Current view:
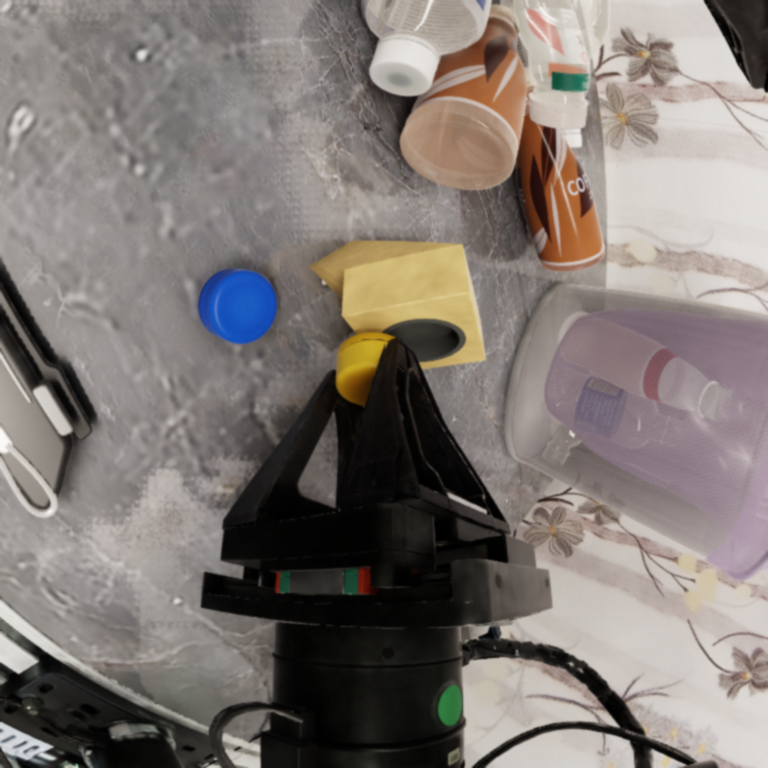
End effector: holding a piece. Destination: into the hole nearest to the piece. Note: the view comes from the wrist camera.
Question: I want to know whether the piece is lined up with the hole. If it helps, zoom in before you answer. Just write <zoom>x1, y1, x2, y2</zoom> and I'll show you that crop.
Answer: <zoom>280, 210, 560, 490</zoom>
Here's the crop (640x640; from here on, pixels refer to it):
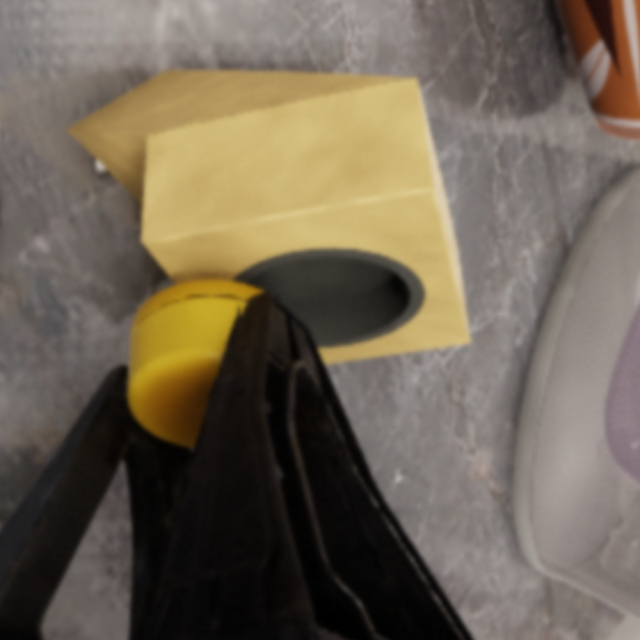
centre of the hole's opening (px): [323, 302]
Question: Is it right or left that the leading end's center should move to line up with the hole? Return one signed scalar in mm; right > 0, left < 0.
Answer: 21
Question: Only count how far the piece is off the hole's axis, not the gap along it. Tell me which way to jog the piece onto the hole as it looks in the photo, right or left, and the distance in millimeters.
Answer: Right, 21 millimeters
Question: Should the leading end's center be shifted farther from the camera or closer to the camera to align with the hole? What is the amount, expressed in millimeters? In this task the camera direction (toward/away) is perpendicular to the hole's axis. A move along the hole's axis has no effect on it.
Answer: 3 mm farther
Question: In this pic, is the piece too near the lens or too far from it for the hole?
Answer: Too near
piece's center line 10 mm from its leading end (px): [212, 377]
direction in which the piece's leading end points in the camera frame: [0.00, -0.82, 0.58]
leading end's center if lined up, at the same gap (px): [325, 339]
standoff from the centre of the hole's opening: 8 mm
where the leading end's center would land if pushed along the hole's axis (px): [213, 296]
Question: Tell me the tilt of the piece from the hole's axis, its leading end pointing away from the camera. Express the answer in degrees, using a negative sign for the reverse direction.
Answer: 12
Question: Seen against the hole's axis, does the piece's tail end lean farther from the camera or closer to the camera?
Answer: closer
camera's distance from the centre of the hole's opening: 17.1 cm
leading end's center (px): [213, 334]
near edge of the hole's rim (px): [327, 256]
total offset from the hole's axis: 21 mm
